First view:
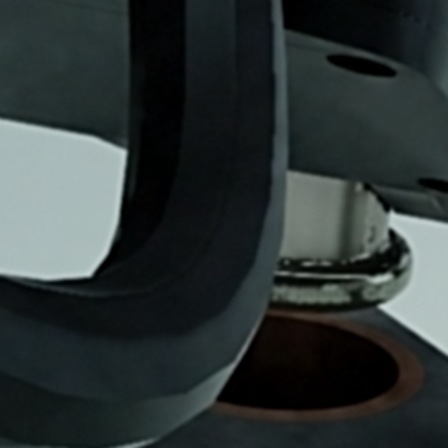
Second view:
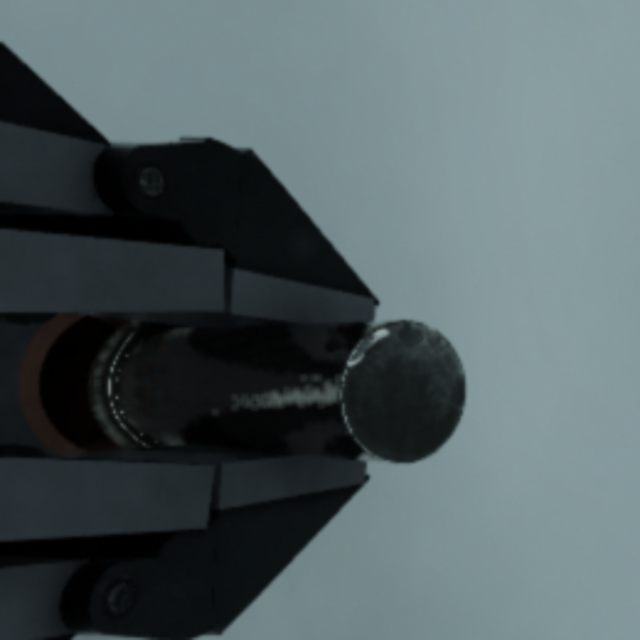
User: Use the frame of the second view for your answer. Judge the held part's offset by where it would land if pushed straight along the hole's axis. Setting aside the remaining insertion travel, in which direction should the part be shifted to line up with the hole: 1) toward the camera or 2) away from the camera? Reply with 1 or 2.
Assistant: 1
